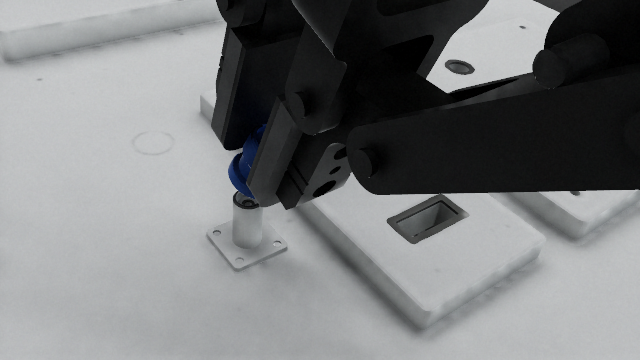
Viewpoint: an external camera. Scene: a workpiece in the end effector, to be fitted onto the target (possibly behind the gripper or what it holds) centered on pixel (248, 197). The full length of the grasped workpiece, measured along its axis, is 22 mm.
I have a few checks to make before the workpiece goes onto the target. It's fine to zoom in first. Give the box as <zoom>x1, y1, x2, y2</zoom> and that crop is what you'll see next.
<zoom>210, 130, 310, 230</zoom>
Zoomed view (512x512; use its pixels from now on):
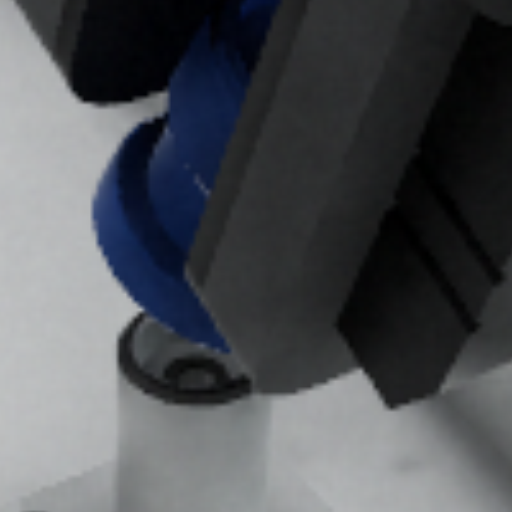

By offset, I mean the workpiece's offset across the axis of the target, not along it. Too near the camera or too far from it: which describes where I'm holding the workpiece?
Too far from it.
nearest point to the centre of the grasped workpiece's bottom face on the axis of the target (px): (199, 285)
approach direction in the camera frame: [-0.10, 0.77, 0.63]
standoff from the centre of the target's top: 4 mm
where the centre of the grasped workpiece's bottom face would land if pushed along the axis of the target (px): (215, 309)

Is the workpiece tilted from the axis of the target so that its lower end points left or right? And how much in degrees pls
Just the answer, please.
21° left

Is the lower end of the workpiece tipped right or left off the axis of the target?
left

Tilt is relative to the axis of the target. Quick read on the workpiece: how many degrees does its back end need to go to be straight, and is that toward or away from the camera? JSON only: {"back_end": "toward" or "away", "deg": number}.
{"back_end": "away", "deg": 10}

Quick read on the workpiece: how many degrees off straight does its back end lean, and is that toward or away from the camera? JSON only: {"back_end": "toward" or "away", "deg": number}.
{"back_end": "toward", "deg": 10}
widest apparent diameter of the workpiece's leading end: 277 px
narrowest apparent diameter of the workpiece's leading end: 194 px
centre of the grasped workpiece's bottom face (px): (218, 249)
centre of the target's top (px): (197, 344)
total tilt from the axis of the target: 23°
